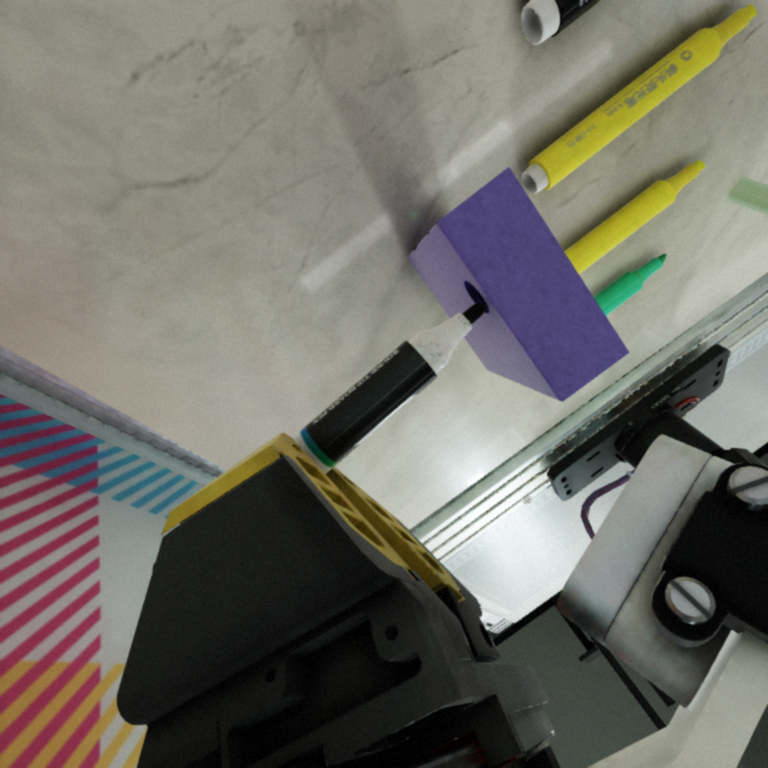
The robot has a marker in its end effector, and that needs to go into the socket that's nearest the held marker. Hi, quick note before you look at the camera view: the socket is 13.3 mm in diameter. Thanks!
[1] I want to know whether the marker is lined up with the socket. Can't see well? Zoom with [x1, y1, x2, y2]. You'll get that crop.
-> [380, 250, 550, 420]
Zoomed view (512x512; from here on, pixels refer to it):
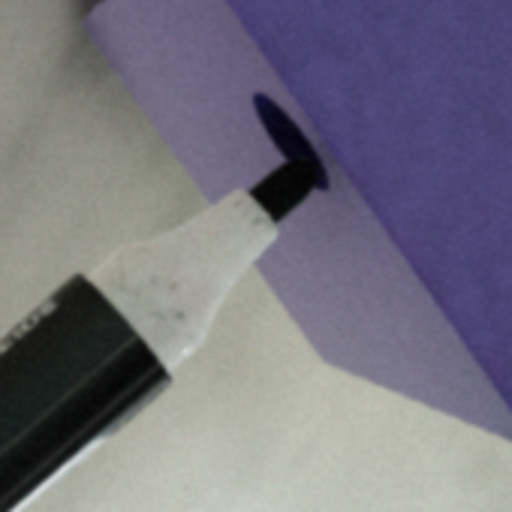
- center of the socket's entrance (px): [290, 142]
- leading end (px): [314, 163]
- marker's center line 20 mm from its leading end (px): [168, 289]

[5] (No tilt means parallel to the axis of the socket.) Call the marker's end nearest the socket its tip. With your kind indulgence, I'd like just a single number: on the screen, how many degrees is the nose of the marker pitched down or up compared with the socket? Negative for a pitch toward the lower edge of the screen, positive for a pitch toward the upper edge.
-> +4°

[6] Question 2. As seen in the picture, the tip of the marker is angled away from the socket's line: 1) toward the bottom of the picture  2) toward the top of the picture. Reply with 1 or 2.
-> 2

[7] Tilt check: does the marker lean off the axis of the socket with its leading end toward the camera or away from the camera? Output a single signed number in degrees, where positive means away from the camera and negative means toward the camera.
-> 1

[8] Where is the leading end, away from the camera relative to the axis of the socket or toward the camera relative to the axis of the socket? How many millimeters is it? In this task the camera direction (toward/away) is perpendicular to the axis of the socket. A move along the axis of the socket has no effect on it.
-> 6.9 mm toward

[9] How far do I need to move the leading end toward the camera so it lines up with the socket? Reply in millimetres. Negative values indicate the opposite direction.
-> -6.9
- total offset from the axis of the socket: 7.7 mm
